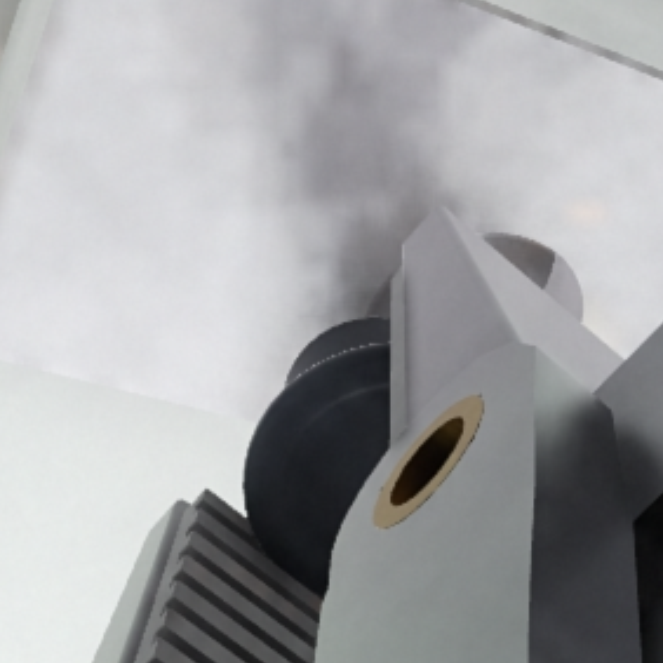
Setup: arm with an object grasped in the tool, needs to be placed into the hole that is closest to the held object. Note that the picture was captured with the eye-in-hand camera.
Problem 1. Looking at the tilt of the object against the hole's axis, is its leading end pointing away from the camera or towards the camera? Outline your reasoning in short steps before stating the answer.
Leading end at (369, 395)
10 mm back along its center line: (383, 447)
If it were straight, that would be at (388, 469)
The difference has a component of 20.1 px towards the camera
At about 8.22 px/mm, that's 20.1 / 8.22 = 2.4 mm
Its back end leans asin(2.4 / 10) = 14° that way, so its leading end points away from the camera
Answer: Away
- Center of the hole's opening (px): (473, 327)
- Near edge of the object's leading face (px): (344, 319)
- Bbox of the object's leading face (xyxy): [282, 315, 456, 471]
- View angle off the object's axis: 28 degrees
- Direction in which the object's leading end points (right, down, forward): [-0.08, -0.46, 0.88]
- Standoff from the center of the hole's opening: 5.4 mm
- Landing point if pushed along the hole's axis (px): (360, 359)
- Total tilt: 14 degrees
